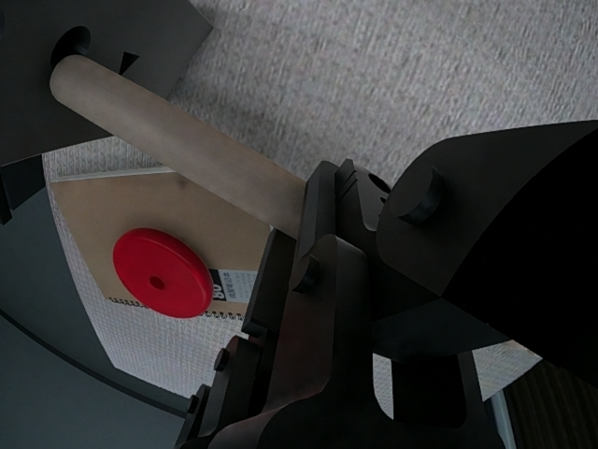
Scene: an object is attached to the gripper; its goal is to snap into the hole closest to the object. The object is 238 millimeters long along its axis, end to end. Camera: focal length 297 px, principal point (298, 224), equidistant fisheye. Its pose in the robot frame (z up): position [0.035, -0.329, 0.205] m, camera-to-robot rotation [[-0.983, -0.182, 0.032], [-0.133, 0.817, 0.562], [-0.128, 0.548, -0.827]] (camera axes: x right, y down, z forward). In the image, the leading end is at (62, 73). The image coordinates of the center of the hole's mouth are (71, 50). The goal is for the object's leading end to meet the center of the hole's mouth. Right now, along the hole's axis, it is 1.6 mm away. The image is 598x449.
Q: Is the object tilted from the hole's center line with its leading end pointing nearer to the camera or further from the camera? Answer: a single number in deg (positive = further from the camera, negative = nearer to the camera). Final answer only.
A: 1
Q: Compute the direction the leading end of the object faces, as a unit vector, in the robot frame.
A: [0.92, -0.40, 0.03]
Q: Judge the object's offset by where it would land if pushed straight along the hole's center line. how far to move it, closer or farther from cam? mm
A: closer, 1.2 mm
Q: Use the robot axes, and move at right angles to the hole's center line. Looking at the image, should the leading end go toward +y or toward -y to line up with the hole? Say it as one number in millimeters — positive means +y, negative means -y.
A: -5.9
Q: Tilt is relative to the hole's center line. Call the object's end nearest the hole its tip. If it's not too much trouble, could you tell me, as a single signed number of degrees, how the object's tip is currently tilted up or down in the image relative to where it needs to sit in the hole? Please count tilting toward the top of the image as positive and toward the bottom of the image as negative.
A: -6°
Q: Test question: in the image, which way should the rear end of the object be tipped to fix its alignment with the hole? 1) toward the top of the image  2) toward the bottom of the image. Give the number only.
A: 2
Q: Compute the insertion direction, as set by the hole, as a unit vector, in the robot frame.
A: [0.87, -0.48, 0.00]
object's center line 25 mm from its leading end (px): (118, 103)
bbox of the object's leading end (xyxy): [47, 54, 76, 92]
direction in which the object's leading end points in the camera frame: [-0.85, -0.47, -0.22]
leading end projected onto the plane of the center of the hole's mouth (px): (59, 71)
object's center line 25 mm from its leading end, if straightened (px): (114, 111)
